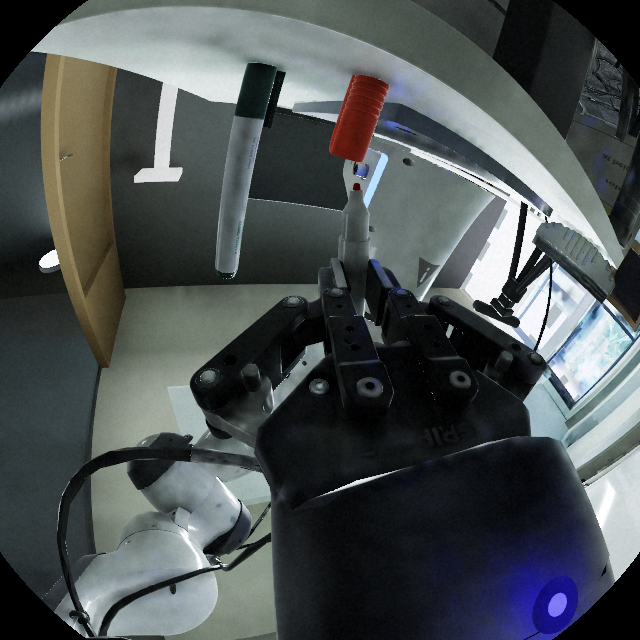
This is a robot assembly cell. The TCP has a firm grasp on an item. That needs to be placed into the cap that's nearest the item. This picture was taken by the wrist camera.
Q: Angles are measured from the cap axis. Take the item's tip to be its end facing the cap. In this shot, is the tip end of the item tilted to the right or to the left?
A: It's tilted to the left.
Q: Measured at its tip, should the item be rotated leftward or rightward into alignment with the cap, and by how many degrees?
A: Rightward, 15°
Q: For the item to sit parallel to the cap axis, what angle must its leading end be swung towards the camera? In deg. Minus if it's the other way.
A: 6
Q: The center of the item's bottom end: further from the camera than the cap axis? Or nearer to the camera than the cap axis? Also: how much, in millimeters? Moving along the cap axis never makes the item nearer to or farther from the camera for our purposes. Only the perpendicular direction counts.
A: Can't tell exactly from this view: somewhere between 12 mm nearer and 11 mm further. A closer look or another angle would help.
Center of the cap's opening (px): (346, 157)
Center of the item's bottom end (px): (356, 182)
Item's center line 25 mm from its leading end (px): (355, 228)
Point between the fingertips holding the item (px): (351, 273)
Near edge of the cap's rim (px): (345, 158)
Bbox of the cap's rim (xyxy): [331, 153, 360, 162]
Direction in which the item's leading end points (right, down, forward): [0.00, -0.84, -0.55]
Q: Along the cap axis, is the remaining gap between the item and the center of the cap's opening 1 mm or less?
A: No
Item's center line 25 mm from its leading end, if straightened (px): (343, 225)
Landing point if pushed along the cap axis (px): (363, 162)
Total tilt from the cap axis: 16°
